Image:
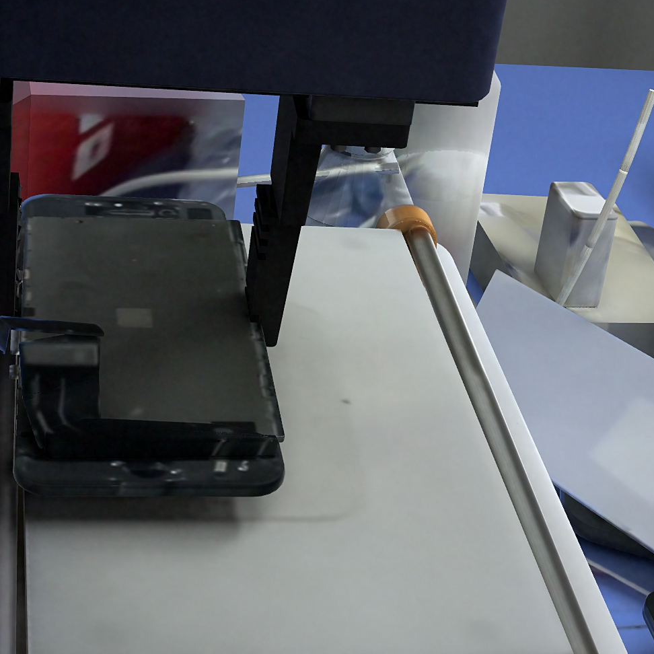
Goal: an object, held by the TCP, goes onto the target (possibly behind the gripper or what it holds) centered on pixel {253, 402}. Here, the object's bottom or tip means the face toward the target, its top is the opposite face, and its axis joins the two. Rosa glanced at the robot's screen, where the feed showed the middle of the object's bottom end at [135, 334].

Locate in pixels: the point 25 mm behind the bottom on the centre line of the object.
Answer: [142, 246]

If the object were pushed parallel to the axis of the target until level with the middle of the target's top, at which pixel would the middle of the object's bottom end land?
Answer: [132, 372]

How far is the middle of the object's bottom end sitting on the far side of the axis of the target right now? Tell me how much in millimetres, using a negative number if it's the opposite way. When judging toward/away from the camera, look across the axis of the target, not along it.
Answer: 8.6

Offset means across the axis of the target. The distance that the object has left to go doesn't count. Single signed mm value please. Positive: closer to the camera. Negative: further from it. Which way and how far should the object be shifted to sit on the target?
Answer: 8.6

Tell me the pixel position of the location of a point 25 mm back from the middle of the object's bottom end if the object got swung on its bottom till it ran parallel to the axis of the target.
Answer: [142, 245]

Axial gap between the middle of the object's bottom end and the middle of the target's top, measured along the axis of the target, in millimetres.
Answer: 11.1 mm

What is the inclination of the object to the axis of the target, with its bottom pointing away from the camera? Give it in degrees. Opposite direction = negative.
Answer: 2

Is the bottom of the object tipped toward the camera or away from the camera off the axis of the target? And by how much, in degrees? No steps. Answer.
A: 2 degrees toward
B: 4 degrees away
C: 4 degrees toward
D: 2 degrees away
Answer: D

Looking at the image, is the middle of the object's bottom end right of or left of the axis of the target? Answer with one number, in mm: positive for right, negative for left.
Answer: -30.3

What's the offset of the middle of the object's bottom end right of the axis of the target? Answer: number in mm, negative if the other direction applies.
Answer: -30.3

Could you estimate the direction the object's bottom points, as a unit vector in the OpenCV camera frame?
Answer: [-0.12, 0.85, 0.52]

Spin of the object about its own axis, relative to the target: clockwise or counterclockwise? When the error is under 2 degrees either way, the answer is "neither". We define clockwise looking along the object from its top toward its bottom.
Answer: neither

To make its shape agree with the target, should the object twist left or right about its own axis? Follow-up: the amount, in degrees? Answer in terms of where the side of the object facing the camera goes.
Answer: Right, 1 degree
